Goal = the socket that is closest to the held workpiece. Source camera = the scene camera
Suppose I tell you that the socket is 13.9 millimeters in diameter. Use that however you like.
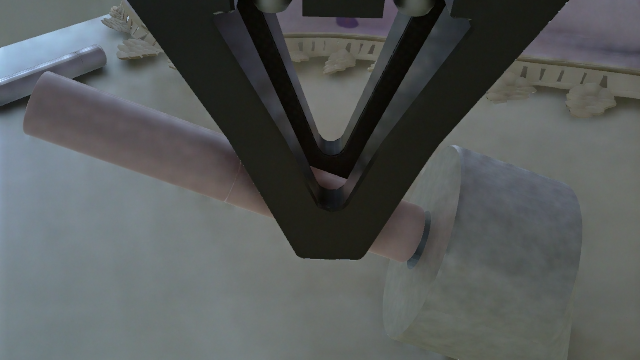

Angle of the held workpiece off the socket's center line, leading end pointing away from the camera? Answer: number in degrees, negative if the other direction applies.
7
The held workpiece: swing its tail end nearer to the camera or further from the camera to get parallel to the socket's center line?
further
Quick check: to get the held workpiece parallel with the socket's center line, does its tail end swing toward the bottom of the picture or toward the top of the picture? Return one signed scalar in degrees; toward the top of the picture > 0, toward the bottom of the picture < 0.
-1
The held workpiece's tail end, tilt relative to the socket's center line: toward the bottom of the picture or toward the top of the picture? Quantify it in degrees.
up, 1 degree
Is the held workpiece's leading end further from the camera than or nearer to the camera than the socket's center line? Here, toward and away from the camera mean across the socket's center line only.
nearer
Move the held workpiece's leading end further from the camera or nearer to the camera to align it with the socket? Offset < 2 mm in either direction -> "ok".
further
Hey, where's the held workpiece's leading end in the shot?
(412, 234)
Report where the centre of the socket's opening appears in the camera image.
(418, 239)
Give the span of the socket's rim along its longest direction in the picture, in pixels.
62 px
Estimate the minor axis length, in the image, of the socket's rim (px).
16 px
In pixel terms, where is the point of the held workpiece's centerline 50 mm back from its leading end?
(196, 158)
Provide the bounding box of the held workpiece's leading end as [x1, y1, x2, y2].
[398, 206, 426, 263]
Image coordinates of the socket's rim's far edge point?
(411, 237)
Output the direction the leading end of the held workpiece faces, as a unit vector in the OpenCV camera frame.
[0.92, 0.33, 0.21]
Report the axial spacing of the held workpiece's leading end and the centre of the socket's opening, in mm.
2.5 mm
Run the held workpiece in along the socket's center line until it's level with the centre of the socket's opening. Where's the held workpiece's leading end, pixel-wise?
(422, 238)
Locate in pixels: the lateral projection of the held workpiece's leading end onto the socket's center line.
(408, 236)
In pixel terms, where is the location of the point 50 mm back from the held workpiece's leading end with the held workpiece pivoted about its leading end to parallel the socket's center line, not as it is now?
(195, 163)
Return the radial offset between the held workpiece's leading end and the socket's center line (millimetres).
2.7 mm
